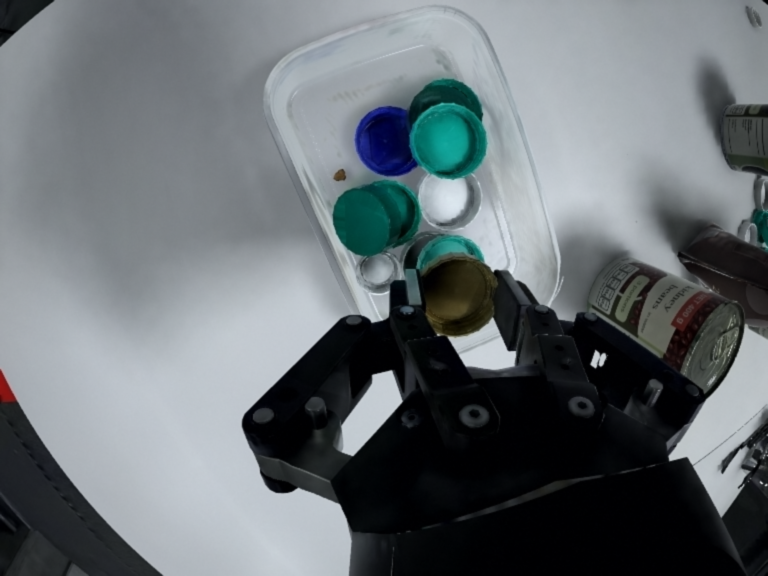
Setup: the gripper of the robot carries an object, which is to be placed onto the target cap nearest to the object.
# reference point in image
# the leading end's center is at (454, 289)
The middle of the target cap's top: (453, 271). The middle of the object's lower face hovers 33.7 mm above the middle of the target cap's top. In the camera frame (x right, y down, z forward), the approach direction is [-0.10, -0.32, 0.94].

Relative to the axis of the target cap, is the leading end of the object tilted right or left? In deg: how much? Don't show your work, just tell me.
right, 7 degrees
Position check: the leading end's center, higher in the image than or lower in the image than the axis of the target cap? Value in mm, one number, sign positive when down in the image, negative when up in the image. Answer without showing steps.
-0.4
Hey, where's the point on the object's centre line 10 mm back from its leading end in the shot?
(457, 298)
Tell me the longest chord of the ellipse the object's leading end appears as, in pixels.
81 px
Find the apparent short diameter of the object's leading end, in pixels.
74 px
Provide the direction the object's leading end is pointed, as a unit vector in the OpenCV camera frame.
[0.03, -0.37, 0.93]
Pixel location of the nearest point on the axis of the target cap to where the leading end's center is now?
(472, 290)
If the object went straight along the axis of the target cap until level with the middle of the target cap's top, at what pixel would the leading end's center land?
(437, 270)
